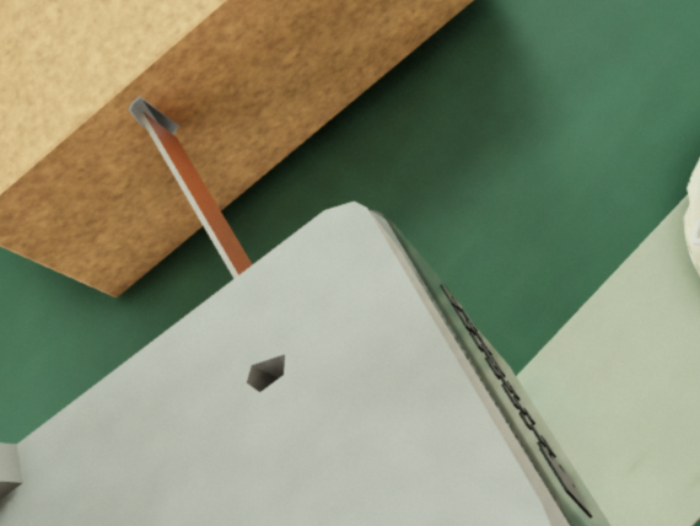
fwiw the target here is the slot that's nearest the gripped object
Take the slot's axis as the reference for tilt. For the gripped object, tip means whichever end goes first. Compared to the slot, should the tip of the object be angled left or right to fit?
Left.
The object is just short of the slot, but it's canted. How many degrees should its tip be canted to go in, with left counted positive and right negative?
+4°
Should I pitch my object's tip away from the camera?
No.
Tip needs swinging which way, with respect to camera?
Toward the camera.
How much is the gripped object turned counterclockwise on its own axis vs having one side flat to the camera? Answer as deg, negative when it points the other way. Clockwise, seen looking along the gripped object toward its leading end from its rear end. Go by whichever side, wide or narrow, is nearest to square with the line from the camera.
16
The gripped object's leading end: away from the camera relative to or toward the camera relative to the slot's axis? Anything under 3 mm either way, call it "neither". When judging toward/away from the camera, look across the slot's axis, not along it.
neither
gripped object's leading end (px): (157, 125)
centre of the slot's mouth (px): (152, 119)
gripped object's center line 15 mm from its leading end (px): (194, 191)
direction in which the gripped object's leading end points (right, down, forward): [-0.49, -0.78, 0.38]
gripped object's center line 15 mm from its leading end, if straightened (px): (200, 190)
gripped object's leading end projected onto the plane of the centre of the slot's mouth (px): (154, 121)
